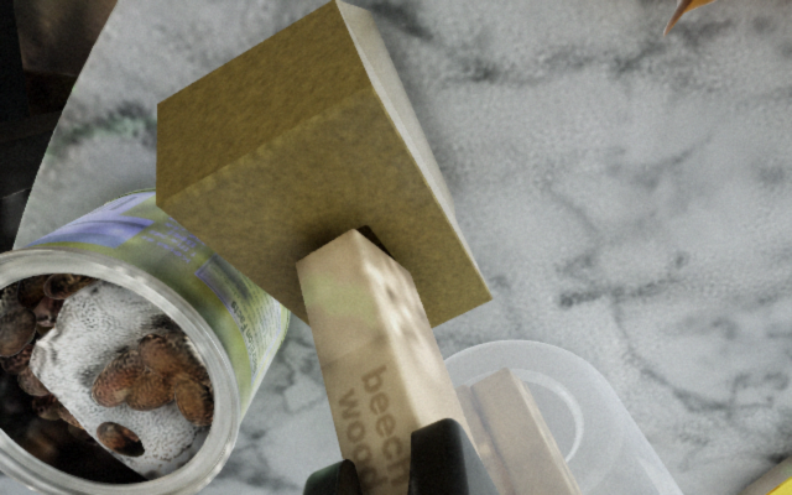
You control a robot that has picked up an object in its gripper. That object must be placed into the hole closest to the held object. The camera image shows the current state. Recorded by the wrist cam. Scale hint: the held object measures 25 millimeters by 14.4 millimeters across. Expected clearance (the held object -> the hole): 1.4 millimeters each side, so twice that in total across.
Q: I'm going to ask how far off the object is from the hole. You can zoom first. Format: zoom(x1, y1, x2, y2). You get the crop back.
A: zoom(120, 120, 480, 480)
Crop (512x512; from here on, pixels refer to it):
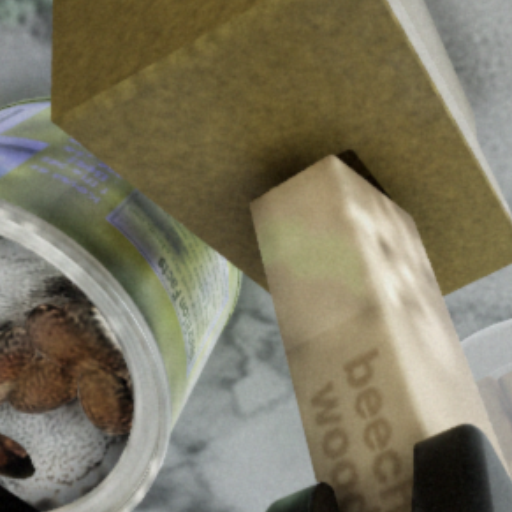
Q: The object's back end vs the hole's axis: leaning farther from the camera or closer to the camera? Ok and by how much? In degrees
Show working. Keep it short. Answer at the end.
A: If it were straight, the object would be seen about 52° from end-on
It's seen about 58° from end-on
Its back end leans 58 - 52 = 6° farther from the camera, so its leading end points closer to the camera
Answer: 6 degrees farther
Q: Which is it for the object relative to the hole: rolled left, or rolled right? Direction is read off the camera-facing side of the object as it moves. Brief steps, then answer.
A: Across its leading end, its midline runs from (296,231) to (375,185)
Matched to the hole, that would run from (293,229) to (378,187)
So it's rolled about 7° left
Answer: Left
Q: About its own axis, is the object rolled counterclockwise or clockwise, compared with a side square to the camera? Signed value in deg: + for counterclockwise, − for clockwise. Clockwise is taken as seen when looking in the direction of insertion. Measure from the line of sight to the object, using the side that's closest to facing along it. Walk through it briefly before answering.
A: Across its leading end, its midline runs from (296,231) to (375,185)
Square to the camera, that would run from (288,223) to (381,194)
So it's rolled about 23° counterclockwise
Answer: 23
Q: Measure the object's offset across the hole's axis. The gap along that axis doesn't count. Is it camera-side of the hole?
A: Yes.
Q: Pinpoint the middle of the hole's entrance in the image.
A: (341,220)
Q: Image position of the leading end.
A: (335,209)
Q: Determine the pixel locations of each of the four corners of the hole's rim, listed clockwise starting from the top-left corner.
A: (248,200), (350,147), (420,236), (333,279)
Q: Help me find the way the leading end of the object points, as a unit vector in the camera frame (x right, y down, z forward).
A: [-0.29, -0.79, 0.54]
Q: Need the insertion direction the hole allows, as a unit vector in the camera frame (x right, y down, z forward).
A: [-0.27, -0.73, 0.63]
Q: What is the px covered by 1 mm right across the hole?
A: 6.3
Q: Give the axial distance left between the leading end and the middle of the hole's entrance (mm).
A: 3.0
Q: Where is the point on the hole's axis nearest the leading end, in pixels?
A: (345,235)
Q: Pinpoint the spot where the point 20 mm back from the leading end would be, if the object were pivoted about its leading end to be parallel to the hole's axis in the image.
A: (368,323)
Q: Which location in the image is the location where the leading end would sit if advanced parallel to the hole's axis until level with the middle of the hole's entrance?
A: (331,193)
